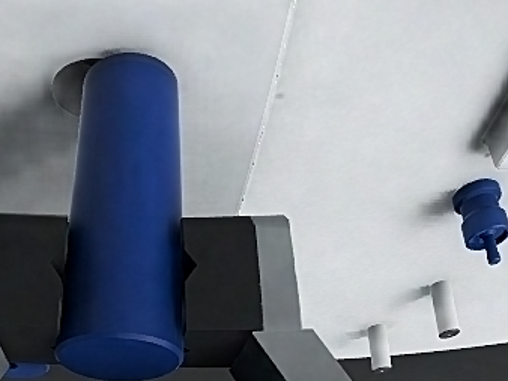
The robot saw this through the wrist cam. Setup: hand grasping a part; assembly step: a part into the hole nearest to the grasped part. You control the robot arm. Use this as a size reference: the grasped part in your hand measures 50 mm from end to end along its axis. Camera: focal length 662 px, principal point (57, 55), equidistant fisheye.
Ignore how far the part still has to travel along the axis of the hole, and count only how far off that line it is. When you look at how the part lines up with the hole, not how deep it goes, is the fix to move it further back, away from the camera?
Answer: Yes
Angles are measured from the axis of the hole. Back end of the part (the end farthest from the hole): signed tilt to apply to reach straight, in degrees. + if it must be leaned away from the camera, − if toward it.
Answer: 4°
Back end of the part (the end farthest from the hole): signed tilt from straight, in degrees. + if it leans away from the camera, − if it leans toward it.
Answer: -4°
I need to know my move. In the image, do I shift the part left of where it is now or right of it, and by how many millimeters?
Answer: Left of it, 5.6 mm
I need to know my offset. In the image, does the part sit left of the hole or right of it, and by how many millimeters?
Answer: Right of it, 5.6 mm
